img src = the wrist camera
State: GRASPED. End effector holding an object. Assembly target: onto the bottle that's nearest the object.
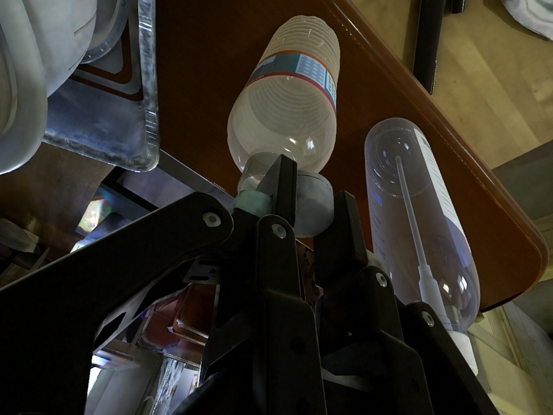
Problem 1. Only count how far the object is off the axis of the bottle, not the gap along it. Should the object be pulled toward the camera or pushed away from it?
pushed

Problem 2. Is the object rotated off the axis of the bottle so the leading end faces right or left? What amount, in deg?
Left, 4 degrees
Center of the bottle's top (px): (264, 194)
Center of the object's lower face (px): (301, 193)
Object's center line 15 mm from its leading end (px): (300, 218)
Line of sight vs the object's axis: 43 degrees
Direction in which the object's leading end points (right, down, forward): [0.09, -0.72, 0.69]
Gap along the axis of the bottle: 3.2 mm
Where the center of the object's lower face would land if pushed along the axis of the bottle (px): (302, 188)
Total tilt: 4 degrees
